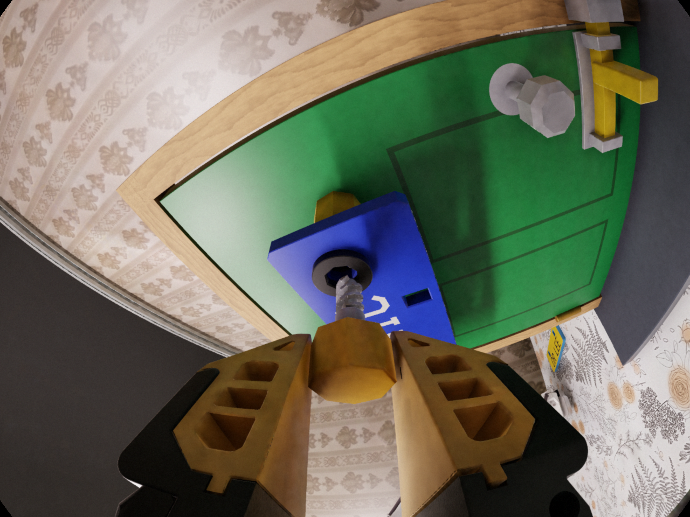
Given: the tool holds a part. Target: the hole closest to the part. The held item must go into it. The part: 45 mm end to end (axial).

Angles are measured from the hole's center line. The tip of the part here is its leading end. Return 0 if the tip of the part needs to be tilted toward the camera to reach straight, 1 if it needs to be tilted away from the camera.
0
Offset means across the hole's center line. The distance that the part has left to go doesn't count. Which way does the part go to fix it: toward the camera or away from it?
Toward the camera, 1.5 mm.
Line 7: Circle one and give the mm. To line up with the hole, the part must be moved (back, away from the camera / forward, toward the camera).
Forward, toward the camera, 1.5 mm
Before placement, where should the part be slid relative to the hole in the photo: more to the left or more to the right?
It should be slid more to the left.
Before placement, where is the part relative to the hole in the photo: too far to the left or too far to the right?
It's too far to the right.
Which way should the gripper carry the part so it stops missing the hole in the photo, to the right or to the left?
It should carry it to the left.
